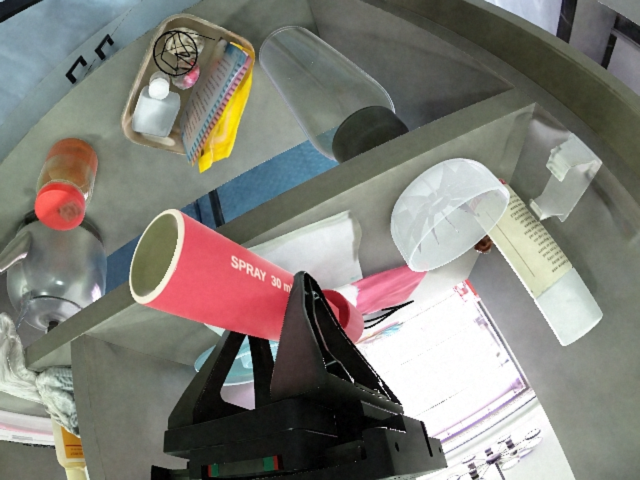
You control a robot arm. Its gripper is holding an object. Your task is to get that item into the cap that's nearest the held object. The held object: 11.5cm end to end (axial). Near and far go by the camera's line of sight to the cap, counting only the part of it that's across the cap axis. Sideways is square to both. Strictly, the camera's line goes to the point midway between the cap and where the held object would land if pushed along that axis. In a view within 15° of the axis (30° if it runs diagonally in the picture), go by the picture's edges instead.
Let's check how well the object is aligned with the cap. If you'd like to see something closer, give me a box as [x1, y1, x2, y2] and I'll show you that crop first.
[180, 200, 390, 410]
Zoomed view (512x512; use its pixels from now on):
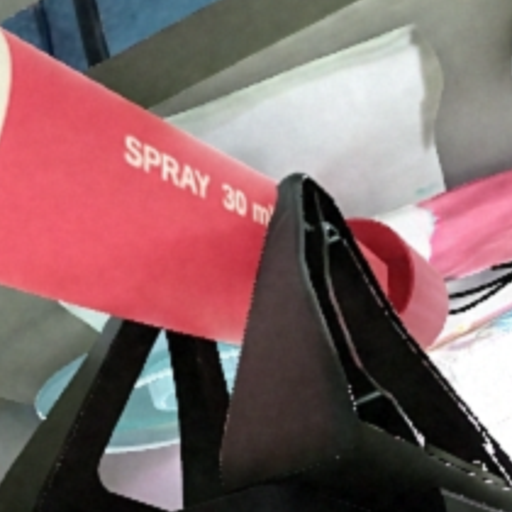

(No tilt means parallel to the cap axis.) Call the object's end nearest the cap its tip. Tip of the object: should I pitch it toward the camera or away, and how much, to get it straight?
Away, 6.1°

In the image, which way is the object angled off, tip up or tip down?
Tip up

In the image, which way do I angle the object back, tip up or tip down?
Tip down

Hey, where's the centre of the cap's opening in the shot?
[351, 280]

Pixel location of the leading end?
[341, 294]

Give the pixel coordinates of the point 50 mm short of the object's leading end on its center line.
[213, 248]

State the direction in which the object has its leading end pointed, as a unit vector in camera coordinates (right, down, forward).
[0.50, 0.39, 0.77]

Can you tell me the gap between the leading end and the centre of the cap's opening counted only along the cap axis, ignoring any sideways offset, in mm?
3.0 mm

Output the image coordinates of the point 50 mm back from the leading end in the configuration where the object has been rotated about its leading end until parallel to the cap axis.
[242, 240]

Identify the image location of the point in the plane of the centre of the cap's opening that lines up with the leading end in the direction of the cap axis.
[345, 296]

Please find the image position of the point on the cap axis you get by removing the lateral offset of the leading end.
[346, 277]
